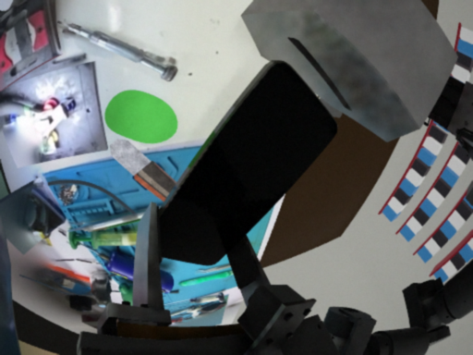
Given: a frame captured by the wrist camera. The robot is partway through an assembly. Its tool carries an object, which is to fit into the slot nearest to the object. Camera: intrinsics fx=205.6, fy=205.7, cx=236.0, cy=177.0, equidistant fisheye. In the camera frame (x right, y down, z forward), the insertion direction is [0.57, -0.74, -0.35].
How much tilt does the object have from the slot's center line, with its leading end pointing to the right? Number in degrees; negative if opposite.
2
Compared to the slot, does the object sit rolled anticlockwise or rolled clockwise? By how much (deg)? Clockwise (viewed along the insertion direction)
5° anticlockwise
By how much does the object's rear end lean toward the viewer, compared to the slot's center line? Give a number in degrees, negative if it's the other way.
4
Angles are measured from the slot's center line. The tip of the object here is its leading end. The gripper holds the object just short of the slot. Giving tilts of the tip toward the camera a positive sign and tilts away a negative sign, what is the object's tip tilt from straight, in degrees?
-4°
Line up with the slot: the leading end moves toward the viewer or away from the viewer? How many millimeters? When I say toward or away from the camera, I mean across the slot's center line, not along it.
Unclear from this view: probably between 8 mm toward and 3 mm away. A closer look or another angle would help.
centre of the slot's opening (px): (326, 79)
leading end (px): (314, 95)
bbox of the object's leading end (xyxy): [279, 58, 338, 124]
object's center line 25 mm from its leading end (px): (290, 124)
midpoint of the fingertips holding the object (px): (196, 231)
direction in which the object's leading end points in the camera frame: [0.61, -0.74, -0.29]
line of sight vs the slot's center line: 74°
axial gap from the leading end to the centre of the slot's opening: 14 mm
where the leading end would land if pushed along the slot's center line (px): (326, 79)
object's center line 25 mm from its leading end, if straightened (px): (291, 125)
